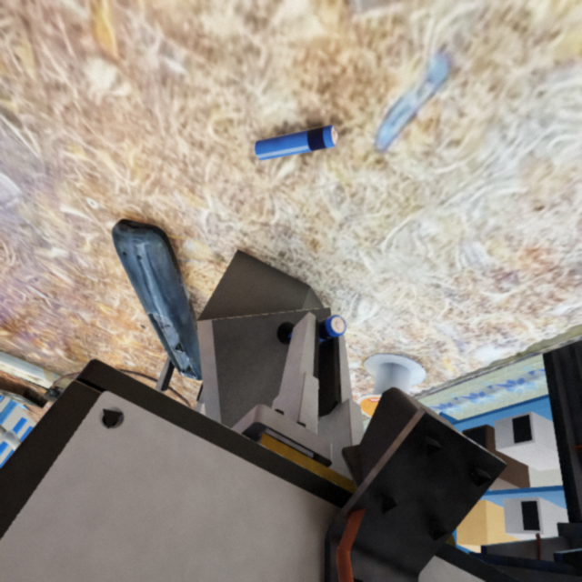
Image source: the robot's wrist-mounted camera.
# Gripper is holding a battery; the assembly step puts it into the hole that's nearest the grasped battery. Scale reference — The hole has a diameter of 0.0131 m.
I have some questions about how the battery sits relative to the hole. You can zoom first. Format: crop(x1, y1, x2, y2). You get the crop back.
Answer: crop(240, 310, 340, 410)
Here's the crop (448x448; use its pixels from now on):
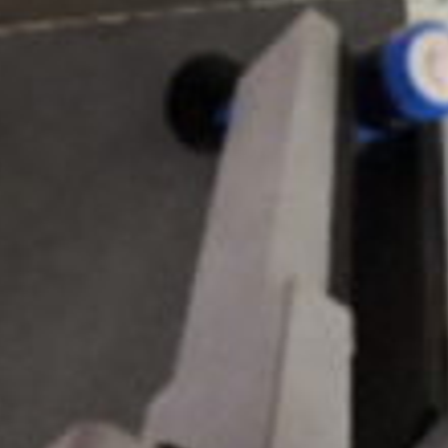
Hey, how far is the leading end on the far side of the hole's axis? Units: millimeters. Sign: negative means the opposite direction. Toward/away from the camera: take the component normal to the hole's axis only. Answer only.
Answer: 3.2
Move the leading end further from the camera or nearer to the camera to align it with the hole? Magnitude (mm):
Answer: Nearer, 3.2 mm
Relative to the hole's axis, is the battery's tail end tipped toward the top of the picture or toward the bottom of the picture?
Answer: Up
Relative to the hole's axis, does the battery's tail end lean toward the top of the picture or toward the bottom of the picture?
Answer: Up
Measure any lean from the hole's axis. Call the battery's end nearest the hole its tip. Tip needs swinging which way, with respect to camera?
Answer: Away from the camera.
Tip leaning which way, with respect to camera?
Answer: Toward the camera.
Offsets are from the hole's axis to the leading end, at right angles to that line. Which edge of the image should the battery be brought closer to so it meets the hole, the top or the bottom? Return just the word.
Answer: top
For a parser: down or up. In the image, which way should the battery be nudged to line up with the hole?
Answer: up
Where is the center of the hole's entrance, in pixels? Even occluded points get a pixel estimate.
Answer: [212, 104]
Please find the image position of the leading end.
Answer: [247, 135]
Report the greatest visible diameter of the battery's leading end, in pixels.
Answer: 81 px
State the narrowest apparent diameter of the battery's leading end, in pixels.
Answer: 68 px
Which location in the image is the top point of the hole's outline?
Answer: [214, 53]
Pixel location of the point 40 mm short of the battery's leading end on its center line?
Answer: [430, 69]
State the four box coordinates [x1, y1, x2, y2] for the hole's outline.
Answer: [165, 53, 257, 155]
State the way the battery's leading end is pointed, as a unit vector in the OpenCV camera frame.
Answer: [-0.48, 0.29, 0.83]
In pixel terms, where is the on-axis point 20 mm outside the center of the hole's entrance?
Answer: [285, 106]
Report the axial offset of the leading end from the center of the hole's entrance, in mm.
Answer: 4.1 mm
